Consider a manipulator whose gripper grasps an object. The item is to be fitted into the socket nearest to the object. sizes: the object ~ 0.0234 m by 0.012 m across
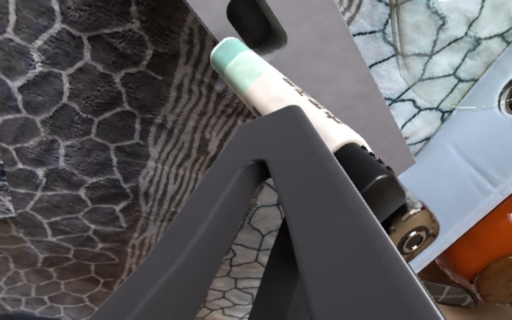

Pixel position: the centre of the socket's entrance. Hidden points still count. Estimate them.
[258, 27]
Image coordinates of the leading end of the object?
[239, 69]
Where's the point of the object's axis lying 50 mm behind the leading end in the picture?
[312, 140]
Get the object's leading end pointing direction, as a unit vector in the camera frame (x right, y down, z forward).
[-0.37, -0.52, 0.77]
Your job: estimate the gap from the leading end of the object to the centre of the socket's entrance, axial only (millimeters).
1.9 mm
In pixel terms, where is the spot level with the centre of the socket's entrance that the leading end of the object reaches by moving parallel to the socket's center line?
[237, 67]
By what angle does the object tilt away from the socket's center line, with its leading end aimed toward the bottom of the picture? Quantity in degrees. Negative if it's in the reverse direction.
-0.9
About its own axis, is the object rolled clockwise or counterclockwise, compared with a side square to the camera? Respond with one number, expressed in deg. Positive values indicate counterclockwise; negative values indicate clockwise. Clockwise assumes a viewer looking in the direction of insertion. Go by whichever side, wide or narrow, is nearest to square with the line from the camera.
-4.0
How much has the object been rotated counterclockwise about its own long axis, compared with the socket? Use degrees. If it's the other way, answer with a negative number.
2.9
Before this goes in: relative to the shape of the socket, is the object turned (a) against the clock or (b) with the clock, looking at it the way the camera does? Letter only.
a
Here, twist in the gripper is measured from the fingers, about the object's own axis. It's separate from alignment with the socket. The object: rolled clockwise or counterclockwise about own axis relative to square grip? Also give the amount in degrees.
Counterclockwise, 3.0°
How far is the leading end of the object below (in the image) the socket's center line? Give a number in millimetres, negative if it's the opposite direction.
12.7
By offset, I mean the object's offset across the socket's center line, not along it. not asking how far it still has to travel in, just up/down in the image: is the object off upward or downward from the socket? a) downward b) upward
a
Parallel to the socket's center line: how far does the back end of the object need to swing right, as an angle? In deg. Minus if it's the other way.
-3.7
